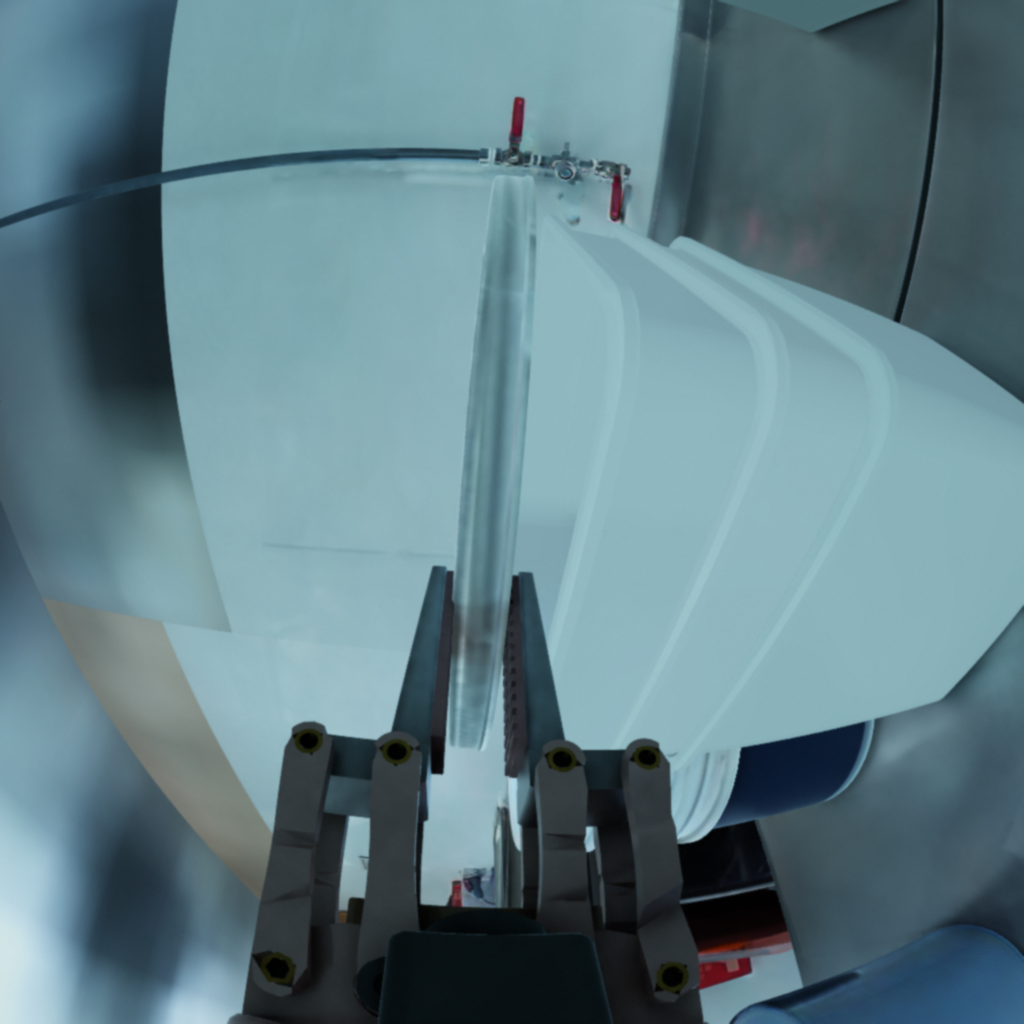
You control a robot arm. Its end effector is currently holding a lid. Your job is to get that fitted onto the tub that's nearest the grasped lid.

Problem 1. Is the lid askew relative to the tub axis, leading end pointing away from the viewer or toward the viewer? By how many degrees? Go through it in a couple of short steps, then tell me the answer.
If it were straight, the lid would be seen about 87° from end-on
It's seen about 88° from end-on
Its tail end leans 88 - 87 = 1° away from the viewer, so its leading end points toward the viewer
Answer: 1° toward
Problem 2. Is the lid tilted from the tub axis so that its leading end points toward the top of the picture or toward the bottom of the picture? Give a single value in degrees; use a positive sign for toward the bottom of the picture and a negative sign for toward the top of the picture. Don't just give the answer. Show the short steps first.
Leading end at (498,462)
10 mm back along its center line: (479,461)
If it were straight, that would be at (479,461)
The difference has a component of 0.1 px toward the top of the picture
At about 1.92 px/mm, that's 0.1 / 1.92 = 0.1 mm
Its tail end leans asin(0.1 / 10) = 1° that way, so its leading end points toward the bottom of the picture
Answer: 1
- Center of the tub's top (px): (530,469)
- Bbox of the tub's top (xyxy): [504, 210, 628, 789]
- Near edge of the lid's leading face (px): (523,462)
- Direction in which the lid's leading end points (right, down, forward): [0.99, 0.08, 0.08]
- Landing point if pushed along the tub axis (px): (529,465)
